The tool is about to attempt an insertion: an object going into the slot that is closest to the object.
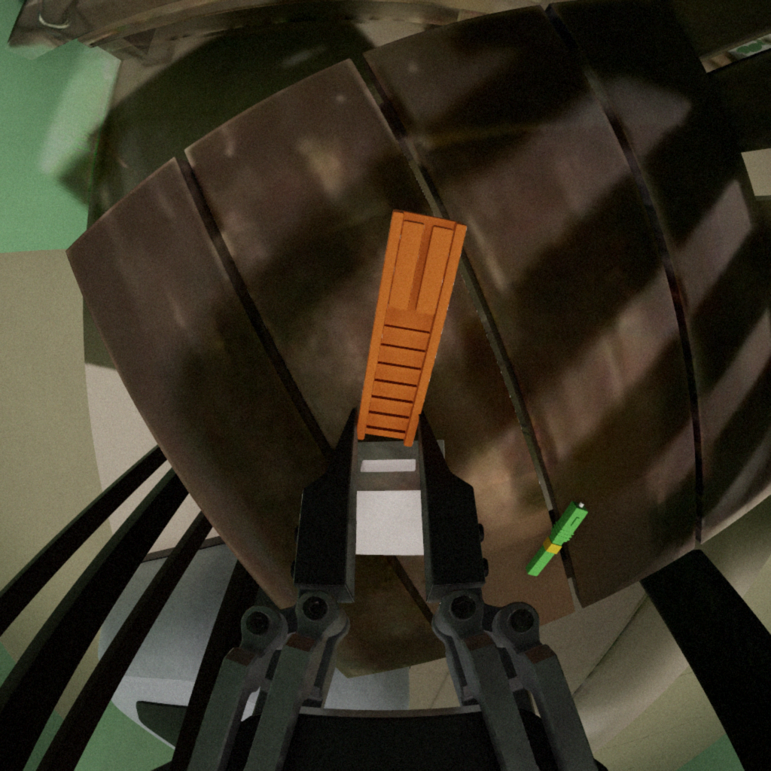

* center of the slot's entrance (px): (388, 465)
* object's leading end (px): (383, 438)
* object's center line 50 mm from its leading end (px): (413, 295)
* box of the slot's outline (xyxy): [359, 459, 415, 471]
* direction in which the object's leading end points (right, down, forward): [-0.16, 0.84, 0.52]
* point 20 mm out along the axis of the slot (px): (382, 419)
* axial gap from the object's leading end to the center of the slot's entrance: 13.9 mm
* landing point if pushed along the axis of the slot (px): (388, 469)
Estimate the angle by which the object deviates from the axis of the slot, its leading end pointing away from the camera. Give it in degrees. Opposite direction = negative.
4.5
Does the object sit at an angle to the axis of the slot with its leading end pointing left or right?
left
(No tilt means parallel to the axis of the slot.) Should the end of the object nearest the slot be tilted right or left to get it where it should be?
right
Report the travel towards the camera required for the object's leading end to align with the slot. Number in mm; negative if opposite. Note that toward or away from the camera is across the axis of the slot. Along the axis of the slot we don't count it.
-2.1
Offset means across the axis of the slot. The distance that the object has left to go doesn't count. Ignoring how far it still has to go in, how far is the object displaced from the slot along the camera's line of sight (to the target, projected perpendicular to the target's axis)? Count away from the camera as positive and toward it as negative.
-2.1 mm
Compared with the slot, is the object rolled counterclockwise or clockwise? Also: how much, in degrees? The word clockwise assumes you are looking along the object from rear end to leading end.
counterclockwise, 4.4°
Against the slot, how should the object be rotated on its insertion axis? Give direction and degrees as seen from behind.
Clockwise 4.4°
